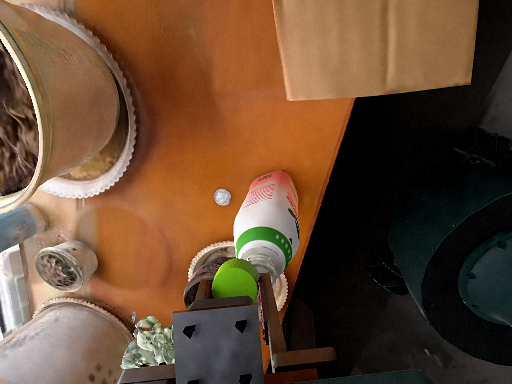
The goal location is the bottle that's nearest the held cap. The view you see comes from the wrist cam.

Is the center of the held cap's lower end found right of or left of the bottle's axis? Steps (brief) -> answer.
Leading end at (238,279), bottle at (258,278)
Gap along the axis ≈ 8.3 mm
Pushed straight on, it lands at (240,272)
Its miss has a component of 19.1 px left
Scale that way ≈ 1.36 px/mm
Offset = 19.1 / 1.36 = 14.0 mm
=> left

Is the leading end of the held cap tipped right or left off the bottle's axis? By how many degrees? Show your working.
Leading end at (238,279)
10 mm back along its center line: (236,285)
If it were straight, that would be at (235,289)
The difference has a component of 0.0 px right
At about 1.49 px/mm, that's 0.0 / 1.49 = 0.0 mm
Its rear end leans asin(0.0 / 10) = 0° that way
=> 0°

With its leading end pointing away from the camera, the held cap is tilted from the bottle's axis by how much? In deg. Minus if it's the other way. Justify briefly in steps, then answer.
Leading end at (238,279)
10 mm back along its center line: (236,285)
If it were straight, that would be at (235,289)
The difference has a component of 3.5 px towards the camera
At about 1.18 px/mm, that's 3.5 / 1.18 = 3.0 mm
Its rear end leans asin(3.0 / 10) = 17° that way, so its leading end points away from the camera
=> 17
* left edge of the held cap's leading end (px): (216,274)
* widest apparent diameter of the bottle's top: 34 px
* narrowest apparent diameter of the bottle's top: 27 px
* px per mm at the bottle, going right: 1.4
